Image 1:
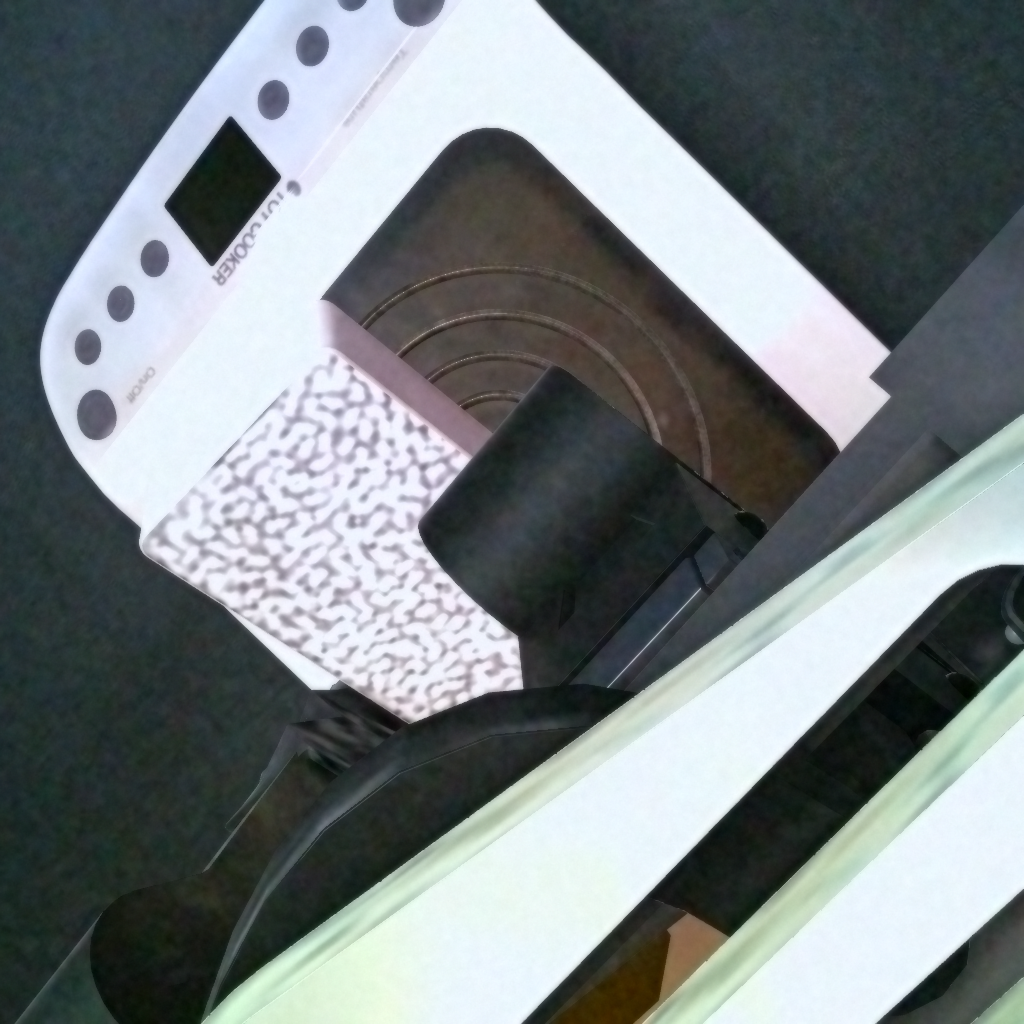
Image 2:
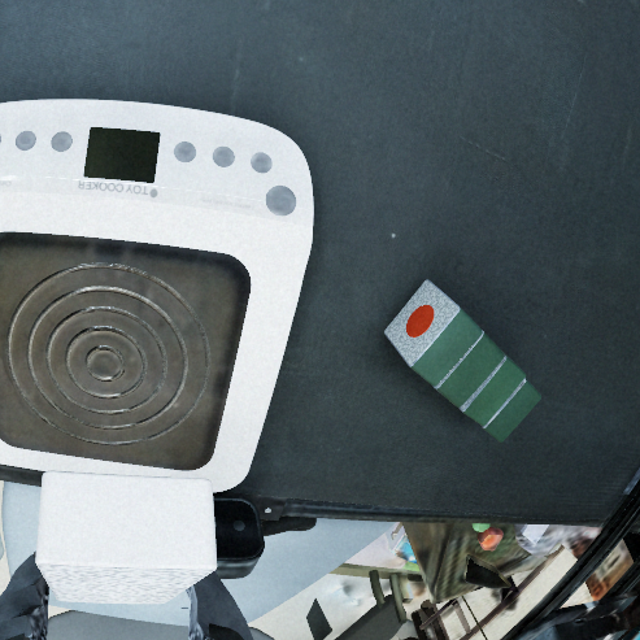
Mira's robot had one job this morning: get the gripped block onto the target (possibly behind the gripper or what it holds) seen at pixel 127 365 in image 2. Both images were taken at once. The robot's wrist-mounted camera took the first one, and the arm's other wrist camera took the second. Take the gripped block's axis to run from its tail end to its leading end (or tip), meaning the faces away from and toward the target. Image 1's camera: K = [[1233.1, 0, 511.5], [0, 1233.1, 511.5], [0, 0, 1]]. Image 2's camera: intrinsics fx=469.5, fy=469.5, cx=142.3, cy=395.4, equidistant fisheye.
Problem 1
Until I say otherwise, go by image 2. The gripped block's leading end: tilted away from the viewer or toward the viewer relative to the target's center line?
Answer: toward

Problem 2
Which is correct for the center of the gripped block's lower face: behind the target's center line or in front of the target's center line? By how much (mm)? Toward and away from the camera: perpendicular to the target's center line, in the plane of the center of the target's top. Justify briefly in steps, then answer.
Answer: Image 2: leading end at [118, 517], target at [127, 365]
Image 1: leading end at [419, 525], target at [528, 439]
Let g be the gap along the axis, d the offset away from image 2's camera, and s the offset to the right in image 2
s ≈ 6.9 mm
In image 2 it looks 42.1 mm out along the axis: 0.5 g + 0.86 d - 0.03 s = 42.1
In image 1 it looks -2.8 mm across the axis (right is positive): 1.0 d + 0.07 s = -2.8
Solving: g = 90.3 mm, d = -3.3 mm
So: in front, 3.3 mm

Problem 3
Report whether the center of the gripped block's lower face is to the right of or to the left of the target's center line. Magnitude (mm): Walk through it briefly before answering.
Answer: Leading end at [118, 517], target at [127, 365]
Gap along the axis ≈ 89.7 mm
Pushed straight on, it lands at [144, 362]
Its miss has a component of 15.9 px to the right
Scale that way ≈ 2.28 px/mm
Offset = 15.9 / 2.28 = 7.0 mm
So: right, 7.0 mm

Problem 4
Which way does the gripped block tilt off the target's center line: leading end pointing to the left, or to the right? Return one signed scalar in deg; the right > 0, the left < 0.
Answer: -9

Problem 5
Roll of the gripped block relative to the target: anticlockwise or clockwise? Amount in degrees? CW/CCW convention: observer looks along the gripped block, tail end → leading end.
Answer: clockwise, 2 degrees

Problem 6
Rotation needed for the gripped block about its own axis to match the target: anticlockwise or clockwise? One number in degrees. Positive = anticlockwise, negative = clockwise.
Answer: 2
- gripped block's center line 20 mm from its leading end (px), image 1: [434, 593]
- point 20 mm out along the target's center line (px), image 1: [507, 461]
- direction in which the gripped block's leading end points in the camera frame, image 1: [-0.18, -0.46, 0.87]
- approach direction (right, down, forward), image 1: [0.23, -0.28, 0.93]
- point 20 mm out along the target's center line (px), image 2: [121, 389]
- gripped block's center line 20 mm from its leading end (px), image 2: [117, 586]
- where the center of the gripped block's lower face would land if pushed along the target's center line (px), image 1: [541, 408]
